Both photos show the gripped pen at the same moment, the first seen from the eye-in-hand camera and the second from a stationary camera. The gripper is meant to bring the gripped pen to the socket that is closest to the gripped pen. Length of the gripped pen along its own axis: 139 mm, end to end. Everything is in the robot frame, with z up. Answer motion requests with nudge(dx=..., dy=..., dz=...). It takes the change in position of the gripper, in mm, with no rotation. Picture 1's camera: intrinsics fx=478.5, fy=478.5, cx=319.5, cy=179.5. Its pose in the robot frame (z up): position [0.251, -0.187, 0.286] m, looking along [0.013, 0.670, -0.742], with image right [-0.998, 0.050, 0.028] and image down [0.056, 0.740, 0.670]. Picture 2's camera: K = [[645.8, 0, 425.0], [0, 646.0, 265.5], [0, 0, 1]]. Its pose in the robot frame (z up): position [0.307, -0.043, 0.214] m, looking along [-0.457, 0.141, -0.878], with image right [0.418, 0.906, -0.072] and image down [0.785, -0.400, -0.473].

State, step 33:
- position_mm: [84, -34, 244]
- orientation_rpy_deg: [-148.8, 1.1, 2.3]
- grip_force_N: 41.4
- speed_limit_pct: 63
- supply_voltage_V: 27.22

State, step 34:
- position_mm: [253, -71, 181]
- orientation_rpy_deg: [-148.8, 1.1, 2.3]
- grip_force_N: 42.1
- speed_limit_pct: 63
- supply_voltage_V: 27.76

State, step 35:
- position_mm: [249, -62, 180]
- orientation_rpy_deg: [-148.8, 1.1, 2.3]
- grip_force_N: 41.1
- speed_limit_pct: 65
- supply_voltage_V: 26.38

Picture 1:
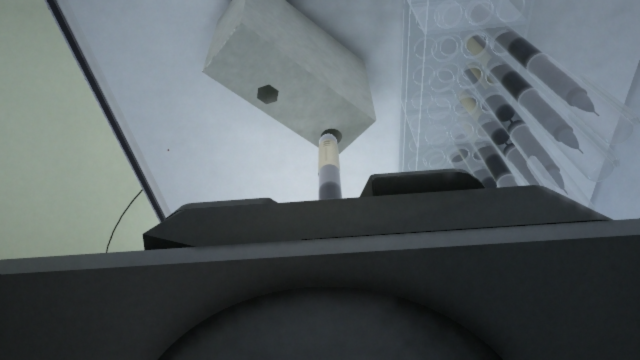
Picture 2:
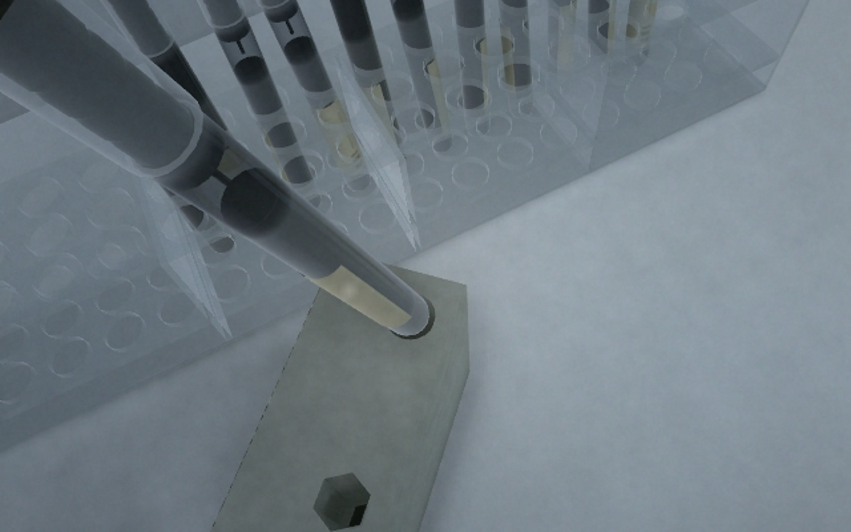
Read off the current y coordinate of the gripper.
-62 mm
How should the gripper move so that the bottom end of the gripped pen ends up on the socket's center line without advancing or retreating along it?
nudge(dx=-2, dy=0, dz=0)
